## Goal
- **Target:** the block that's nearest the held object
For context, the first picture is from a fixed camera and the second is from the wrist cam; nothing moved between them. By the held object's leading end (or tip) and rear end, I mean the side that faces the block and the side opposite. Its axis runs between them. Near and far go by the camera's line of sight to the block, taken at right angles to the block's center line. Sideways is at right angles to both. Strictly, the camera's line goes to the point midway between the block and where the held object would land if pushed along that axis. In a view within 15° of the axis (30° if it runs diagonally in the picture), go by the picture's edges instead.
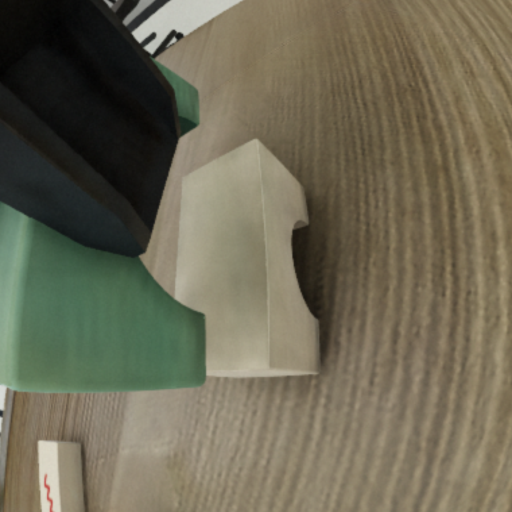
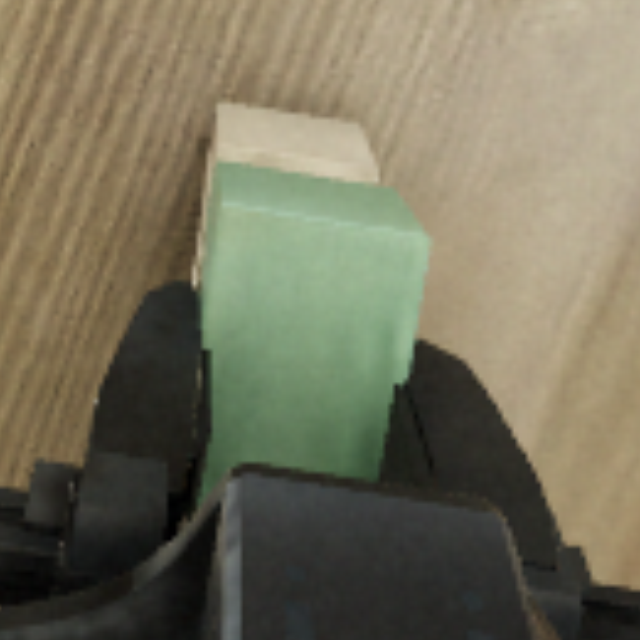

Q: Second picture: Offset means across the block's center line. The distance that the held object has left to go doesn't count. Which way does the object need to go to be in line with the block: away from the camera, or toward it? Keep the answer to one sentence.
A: It needs to go away from the camera.

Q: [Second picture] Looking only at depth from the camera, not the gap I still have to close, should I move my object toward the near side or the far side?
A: Toward the far side.

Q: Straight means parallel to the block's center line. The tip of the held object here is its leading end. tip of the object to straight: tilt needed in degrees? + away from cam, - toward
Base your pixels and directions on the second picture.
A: -4.6°

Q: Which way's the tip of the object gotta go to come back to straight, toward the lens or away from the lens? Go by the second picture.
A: Toward

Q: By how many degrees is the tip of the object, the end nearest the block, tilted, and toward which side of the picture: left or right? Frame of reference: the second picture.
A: 2.0° to the left

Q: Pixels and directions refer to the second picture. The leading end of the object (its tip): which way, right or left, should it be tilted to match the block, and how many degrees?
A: Right, 2.0°
